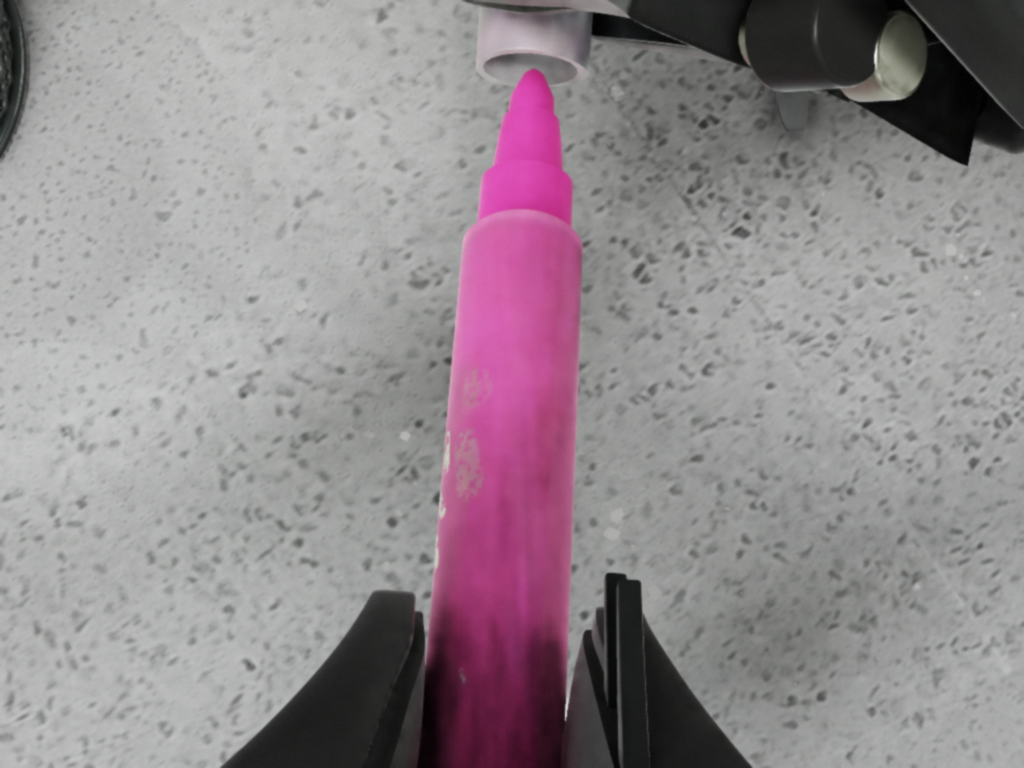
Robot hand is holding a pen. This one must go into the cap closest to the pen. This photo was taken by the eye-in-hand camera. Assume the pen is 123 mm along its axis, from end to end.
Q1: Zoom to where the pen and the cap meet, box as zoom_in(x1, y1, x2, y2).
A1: zoom_in(400, 0, 690, 290)
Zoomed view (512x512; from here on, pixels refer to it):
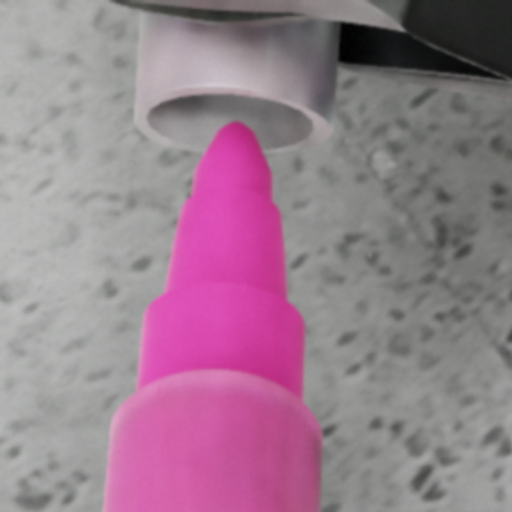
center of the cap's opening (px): (230, 123)
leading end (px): (236, 125)
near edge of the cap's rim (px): (231, 93)
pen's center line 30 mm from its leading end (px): (214, 487)
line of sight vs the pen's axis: 53.7 deg
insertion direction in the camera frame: [0.06, -1.00, 0.07]

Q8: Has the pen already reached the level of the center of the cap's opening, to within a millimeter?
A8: yes
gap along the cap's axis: 0.5 mm
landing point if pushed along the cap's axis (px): (236, 119)

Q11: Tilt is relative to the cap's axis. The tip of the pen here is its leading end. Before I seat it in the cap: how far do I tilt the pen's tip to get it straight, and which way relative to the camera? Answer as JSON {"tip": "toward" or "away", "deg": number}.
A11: {"tip": "toward", "deg": 17.4}

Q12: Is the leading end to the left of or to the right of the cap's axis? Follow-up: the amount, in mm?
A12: right, 0.5 mm

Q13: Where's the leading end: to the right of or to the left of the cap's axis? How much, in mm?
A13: right, 0.5 mm
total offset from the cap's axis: 1.1 mm
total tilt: 17.4 deg
